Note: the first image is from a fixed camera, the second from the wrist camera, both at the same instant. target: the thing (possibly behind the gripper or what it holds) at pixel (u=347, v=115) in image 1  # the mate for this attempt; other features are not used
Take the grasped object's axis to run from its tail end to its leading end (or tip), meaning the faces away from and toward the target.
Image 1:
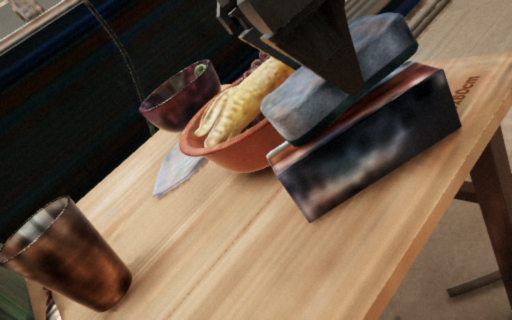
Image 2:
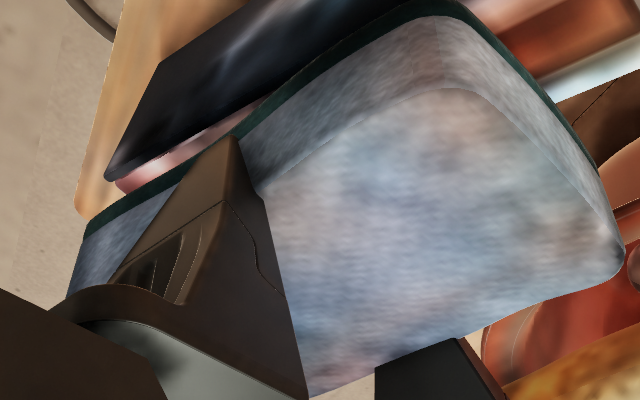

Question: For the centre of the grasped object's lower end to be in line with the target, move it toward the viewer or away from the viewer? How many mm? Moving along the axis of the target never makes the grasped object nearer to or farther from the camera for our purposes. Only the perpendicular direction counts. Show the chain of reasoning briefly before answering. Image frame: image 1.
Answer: Image 1: leading end at (340, 92), target at (347, 115)
Image 2: leading end at (327, 201), target at (336, 128)
Let g be the gap along the axis, d the offset away from image 1's camera, and s the offset to the right in image 1
s ≈ 3.5 mm
In image 1 it looks 17.5 mm out along the axis: 0.88 g + 0.48 d = 17.5
In image 2 it looks 1.6 mm across the axis (right is positive): 0.55 d - 0.84 s = 1.6
Solving: g = 15.4 mm, d = 8.3 mm
Answer: 8.3 mm toward
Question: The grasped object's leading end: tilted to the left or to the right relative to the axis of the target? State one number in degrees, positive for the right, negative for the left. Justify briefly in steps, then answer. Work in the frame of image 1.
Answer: Leading end at (340, 92)
10 mm back along its center line: (333, 82)
If it were straight, that would be at (335, 81)
The difference has a component of 2.0 px to the left
At about 1.42 px/mm, that's 2.0 / 1.42 = 1.4 mm
Its tail end leans asin(1.4 / 10) = 8° that way, so its leading end points to the right
Answer: 8
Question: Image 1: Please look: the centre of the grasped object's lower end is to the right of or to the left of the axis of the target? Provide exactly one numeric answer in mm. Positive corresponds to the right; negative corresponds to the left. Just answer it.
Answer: 3.5
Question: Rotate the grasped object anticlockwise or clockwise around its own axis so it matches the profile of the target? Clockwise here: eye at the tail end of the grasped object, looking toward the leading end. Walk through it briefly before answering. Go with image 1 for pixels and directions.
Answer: Across its leading end, its midline runs from (285, 139) to (398, 43)
Matched to the target, that would run from (284, 138) to (399, 43)
So it's rolled about 2° anticlockwise
Answer: Clockwise
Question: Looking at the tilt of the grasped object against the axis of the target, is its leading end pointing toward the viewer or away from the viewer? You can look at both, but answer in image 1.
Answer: Toward
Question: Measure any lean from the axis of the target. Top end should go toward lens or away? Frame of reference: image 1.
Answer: toward
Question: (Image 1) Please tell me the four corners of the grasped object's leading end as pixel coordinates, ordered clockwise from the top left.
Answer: (275, 128), (375, 42), (426, 44), (298, 152)
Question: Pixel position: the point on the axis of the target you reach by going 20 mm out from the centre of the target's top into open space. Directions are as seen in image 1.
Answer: (336, 93)
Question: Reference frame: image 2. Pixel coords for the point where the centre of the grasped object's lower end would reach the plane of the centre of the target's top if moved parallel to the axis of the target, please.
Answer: (337, 155)
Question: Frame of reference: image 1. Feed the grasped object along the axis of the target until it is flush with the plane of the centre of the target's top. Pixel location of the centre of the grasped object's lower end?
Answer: (348, 108)
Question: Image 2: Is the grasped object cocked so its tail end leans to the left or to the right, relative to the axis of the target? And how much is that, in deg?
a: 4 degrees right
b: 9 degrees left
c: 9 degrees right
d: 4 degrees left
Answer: c
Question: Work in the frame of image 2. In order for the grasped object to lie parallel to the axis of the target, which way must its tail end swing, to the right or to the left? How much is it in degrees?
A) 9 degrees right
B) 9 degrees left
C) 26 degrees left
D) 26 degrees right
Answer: B
